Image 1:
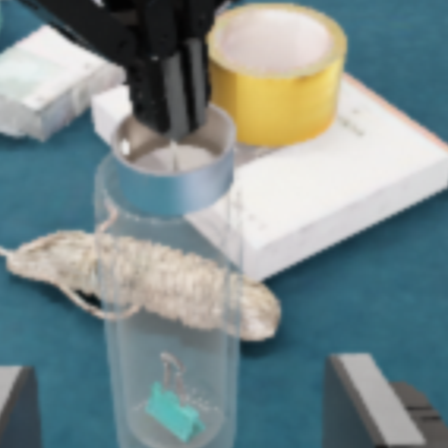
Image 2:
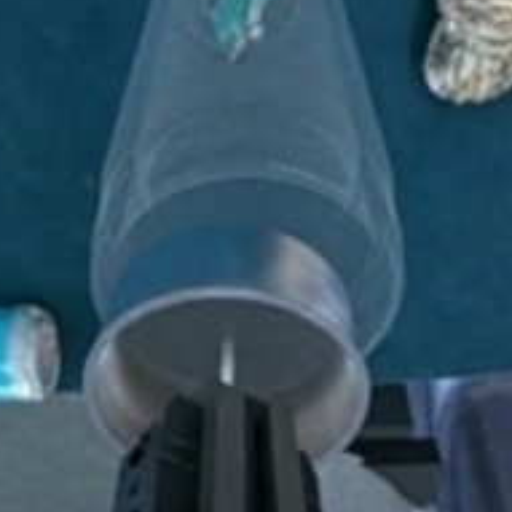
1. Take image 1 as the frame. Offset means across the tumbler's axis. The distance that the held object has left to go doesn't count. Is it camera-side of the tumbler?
Yes.

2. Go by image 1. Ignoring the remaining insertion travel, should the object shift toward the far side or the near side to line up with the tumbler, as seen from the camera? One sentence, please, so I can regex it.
It should shift toward the far side.

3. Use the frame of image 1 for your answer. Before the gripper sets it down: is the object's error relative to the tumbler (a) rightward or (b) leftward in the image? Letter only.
a

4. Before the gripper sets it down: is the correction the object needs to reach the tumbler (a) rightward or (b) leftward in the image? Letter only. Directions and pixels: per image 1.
b

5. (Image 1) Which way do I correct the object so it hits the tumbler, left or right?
left

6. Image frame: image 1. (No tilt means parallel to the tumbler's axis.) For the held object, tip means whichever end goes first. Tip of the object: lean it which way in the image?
Left

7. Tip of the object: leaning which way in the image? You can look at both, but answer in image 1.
Right
